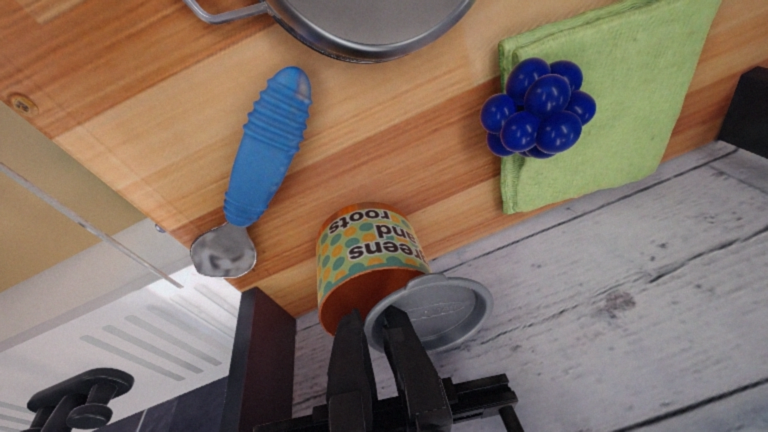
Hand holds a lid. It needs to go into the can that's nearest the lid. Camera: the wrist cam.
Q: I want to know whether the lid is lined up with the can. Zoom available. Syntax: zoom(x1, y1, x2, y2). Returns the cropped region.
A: zoom(230, 82, 580, 432)
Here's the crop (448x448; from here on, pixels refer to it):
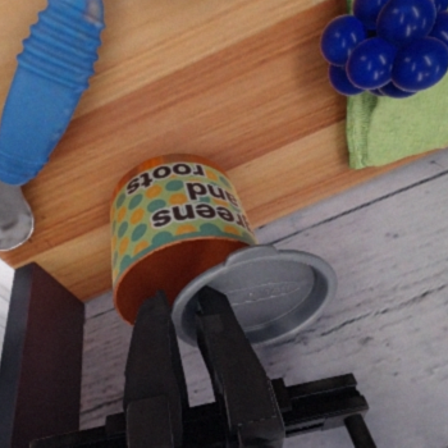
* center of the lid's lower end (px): (250, 293)
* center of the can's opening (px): (193, 291)
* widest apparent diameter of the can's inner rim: 152 px
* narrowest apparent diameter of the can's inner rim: 88 px
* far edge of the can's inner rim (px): (207, 329)
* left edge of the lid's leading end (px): (185, 311)
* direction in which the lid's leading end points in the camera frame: [-0.17, -0.63, 0.76]
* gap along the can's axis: 5.6 mm
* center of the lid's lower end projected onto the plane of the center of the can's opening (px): (246, 281)
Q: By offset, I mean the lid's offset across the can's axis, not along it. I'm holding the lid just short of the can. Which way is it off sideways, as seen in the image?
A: Right.
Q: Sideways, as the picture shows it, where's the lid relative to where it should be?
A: Too far right
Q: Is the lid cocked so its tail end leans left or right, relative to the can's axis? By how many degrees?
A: 1° left
